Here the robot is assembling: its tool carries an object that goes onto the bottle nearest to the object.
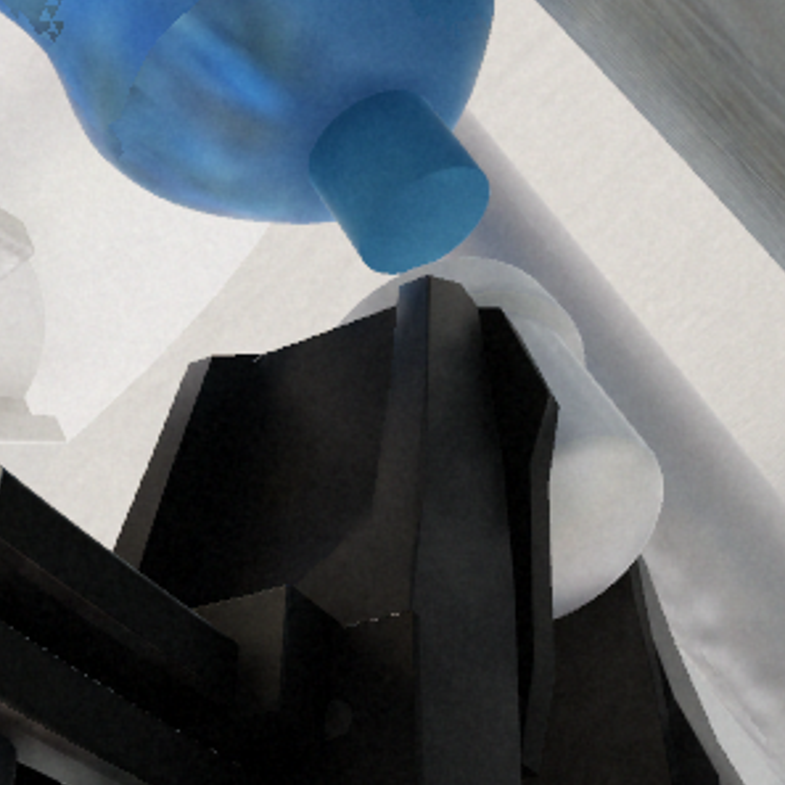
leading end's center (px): [435, 376]
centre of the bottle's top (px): [428, 223]
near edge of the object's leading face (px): [367, 290]
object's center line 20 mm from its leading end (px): [539, 514]
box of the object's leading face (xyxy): [304, 254, 557, 485]
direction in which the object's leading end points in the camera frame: [-0.48, -0.46, 0.75]

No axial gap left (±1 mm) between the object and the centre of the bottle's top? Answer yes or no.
no
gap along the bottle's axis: 17.1 mm
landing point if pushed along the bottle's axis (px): [347, 247]
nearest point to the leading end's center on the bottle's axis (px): [518, 346]

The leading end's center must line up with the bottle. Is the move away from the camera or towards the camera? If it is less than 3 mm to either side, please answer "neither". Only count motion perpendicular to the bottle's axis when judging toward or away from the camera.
away

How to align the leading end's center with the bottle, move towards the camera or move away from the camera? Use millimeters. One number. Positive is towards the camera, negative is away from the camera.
-5.0

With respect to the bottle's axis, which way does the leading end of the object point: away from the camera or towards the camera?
away
